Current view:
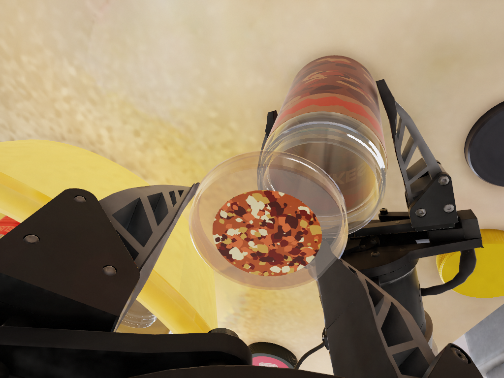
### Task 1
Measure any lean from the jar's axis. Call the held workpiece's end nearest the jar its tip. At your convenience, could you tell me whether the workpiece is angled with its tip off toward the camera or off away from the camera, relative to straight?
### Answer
Away
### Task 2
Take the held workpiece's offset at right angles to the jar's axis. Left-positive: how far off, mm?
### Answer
19.2 mm
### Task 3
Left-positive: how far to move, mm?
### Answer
-19.2 mm
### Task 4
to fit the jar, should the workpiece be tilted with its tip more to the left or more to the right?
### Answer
right
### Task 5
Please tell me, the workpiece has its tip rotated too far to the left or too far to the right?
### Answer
Too far to the left.
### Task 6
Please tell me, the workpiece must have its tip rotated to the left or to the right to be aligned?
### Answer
To the right.
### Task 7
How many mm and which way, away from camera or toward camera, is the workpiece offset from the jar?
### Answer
2.7 mm away from the camera.
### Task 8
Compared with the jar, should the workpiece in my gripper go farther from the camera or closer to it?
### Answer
It should go closer to the camera.
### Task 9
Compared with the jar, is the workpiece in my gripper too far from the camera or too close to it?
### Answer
It's too far from the camera.
